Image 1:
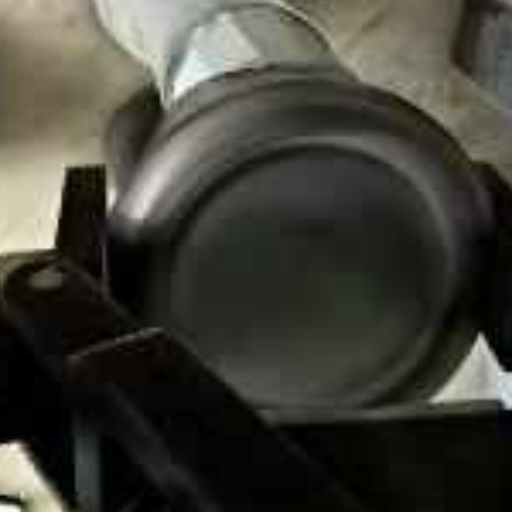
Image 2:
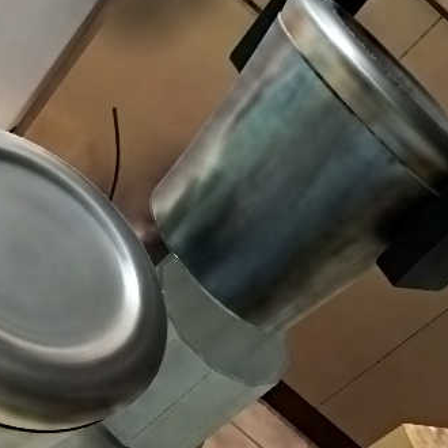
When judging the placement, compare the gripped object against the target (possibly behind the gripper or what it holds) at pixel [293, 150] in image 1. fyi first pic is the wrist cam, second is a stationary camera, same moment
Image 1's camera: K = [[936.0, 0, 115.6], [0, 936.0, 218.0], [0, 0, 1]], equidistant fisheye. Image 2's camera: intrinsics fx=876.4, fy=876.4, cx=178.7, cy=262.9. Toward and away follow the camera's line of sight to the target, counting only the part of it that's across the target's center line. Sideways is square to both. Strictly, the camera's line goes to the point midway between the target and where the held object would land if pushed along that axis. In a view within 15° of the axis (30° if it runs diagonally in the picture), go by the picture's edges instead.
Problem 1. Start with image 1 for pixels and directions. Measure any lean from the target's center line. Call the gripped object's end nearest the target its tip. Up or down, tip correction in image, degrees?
Up 9.2°

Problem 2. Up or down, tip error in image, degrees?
Down 9.2°

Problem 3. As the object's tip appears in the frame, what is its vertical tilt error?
Tip tilted down

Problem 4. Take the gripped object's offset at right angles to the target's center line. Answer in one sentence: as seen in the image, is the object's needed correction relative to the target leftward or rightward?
Its needed correction is rightward.

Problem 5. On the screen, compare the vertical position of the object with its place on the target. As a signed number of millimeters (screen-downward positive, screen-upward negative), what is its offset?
+2.7 mm

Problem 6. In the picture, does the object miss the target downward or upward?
It misses downward in the picture.

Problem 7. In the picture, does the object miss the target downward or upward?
It misses downward in the picture.

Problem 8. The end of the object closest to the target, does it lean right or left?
It leans right.
